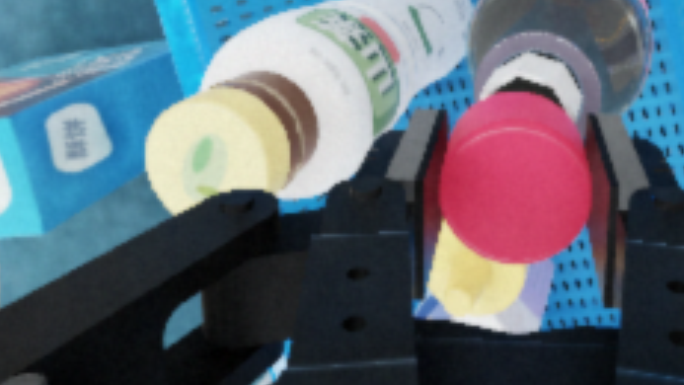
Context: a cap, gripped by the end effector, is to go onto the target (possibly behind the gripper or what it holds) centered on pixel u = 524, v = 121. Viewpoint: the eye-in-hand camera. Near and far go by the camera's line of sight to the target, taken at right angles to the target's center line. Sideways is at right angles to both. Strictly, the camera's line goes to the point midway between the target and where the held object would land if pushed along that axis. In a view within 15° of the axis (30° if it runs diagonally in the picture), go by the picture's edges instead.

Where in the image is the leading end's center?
(515,157)

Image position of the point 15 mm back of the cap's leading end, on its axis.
(515,185)

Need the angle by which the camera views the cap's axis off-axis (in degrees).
21.6

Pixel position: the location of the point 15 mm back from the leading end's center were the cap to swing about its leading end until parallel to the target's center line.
(503,185)

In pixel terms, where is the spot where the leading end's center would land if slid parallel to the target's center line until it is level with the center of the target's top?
(524,135)

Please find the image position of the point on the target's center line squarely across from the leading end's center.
(514,142)

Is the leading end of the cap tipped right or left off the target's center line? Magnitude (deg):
8.4° left

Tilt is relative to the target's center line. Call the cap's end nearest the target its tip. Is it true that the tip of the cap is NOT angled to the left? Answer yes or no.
no

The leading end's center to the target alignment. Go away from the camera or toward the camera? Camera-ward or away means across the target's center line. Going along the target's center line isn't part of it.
Toward

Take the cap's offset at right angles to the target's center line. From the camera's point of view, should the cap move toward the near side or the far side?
Toward the near side.

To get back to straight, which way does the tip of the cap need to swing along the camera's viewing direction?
Toward the camera

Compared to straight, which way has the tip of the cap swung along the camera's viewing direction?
Away from the camera

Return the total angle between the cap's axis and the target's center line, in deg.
9.2
